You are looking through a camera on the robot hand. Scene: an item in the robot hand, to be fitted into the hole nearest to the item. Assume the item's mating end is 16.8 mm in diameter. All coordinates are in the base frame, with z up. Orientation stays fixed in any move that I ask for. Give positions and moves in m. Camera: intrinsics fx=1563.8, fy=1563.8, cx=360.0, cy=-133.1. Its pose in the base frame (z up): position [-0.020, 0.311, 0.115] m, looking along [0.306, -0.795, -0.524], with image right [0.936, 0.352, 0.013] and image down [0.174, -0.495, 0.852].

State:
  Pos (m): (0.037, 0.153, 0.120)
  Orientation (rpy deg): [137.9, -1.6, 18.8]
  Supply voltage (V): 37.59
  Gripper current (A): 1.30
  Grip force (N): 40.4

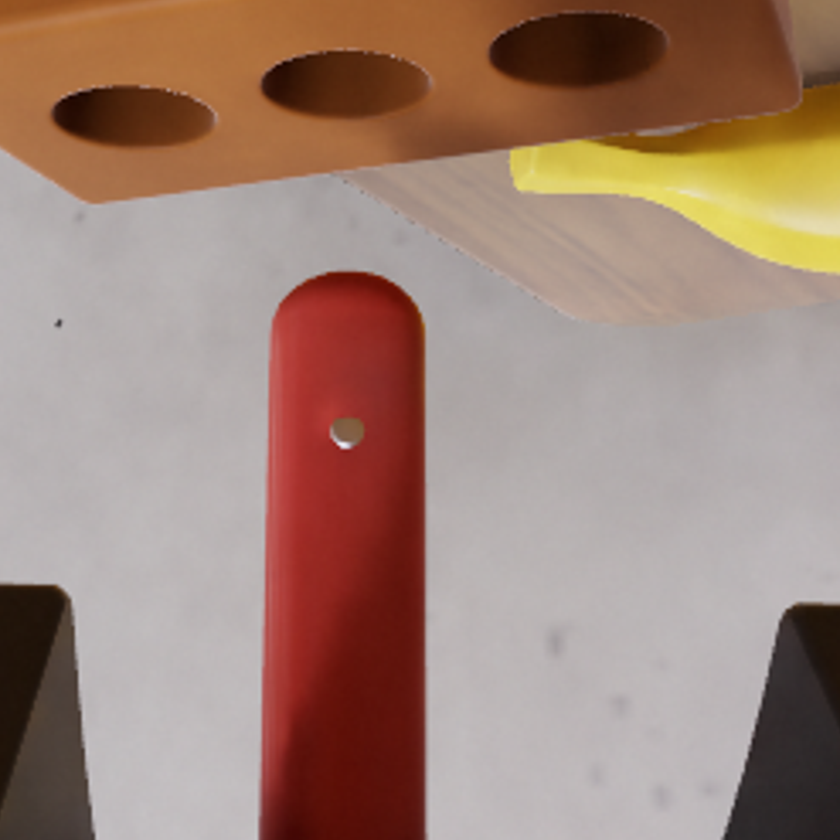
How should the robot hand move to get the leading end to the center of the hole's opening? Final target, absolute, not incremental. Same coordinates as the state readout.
(0.037, 0.153, 0.097)
